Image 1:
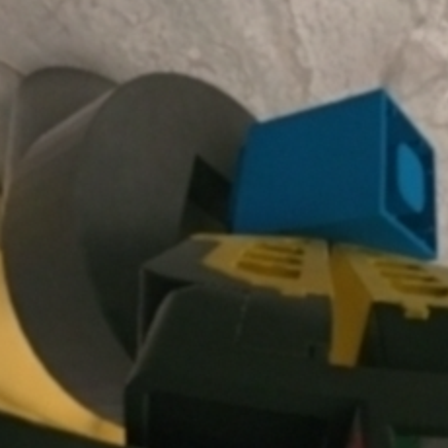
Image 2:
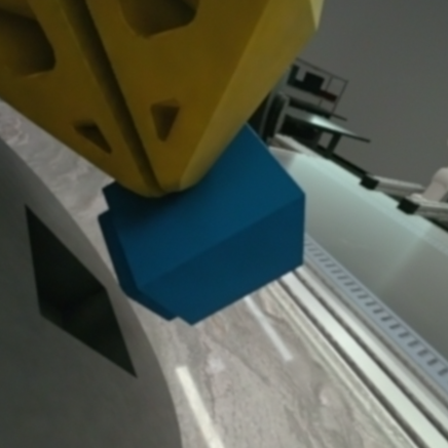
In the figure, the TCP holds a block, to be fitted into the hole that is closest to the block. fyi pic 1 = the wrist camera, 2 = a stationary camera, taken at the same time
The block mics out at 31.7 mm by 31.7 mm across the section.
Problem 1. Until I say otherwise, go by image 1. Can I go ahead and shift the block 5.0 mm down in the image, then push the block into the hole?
No. Tilt the block's rear end 10° up in the image, pivoting on its leading end. Turn it 9° clockwise, as seen from its rear end. Then make that move, and slide it straight in.
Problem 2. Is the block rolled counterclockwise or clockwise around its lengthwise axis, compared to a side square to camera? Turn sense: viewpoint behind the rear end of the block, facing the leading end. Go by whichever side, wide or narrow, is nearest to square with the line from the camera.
clockwise
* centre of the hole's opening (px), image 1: [230, 239]
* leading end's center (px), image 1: [262, 207]
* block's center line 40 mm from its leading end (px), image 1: [401, 179]
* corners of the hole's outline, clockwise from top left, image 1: [195, 153], [277, 219], [266, 324], [170, 263]
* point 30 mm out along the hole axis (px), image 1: [319, 204]
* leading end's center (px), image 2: [135, 272]
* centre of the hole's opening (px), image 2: [84, 296]
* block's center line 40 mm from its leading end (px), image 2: [263, 200]
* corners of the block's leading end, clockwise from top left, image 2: [93, 210], [145, 258], [171, 324], [121, 294]
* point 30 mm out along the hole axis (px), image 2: [188, 241]
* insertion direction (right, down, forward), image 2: [-0.86, 0.49, -0.12]
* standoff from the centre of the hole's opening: 13.5 mm
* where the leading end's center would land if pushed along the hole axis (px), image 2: [91, 296]
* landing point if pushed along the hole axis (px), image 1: [224, 222]
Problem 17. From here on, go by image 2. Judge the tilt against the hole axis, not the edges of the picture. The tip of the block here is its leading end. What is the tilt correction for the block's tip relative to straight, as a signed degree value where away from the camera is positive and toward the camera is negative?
-10°
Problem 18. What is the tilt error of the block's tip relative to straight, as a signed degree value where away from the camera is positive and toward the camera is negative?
+10°
